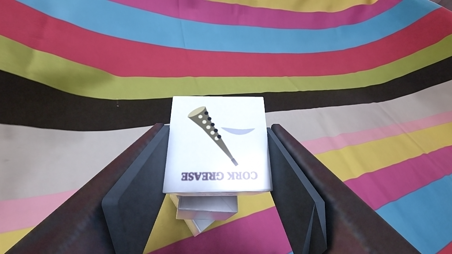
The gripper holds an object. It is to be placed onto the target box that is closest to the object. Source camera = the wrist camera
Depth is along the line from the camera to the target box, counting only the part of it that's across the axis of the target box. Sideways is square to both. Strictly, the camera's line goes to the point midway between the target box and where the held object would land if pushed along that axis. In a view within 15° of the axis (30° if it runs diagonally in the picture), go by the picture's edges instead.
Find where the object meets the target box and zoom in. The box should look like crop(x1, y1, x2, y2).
crop(130, 94, 290, 254)
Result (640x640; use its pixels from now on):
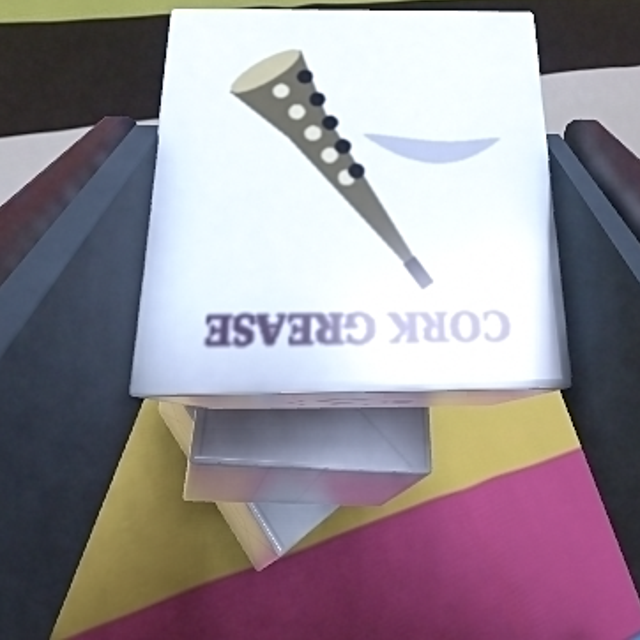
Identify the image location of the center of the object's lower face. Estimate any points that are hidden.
(353, 266)
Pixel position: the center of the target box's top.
(321, 333)
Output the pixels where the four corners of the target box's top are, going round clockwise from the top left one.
(223, 210), (422, 234), (435, 475), (187, 464)
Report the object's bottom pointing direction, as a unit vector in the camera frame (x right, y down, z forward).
[-0.04, 0.40, 0.92]
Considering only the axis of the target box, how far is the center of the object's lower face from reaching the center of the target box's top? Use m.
0.0277 m
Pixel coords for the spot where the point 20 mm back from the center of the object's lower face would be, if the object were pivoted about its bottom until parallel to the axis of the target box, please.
(389, 199)
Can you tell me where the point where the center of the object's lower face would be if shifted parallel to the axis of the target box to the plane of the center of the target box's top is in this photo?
(317, 332)
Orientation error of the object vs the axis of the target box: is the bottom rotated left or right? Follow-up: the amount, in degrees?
6° right
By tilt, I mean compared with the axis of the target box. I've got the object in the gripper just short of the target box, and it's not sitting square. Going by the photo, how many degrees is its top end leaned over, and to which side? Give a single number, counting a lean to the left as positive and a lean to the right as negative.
6°
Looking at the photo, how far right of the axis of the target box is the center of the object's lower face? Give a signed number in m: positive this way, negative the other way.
-0.0006
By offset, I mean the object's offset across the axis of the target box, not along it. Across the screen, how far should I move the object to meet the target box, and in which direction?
0.6 mm to the right
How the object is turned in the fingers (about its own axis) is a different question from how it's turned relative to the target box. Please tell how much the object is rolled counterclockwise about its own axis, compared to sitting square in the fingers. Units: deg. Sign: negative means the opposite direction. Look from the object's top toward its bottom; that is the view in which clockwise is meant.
0
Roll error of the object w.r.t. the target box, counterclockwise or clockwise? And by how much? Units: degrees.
2° counterclockwise
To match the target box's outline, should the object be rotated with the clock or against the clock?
with
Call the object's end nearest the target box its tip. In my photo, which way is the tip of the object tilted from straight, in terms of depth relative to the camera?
Away from the camera
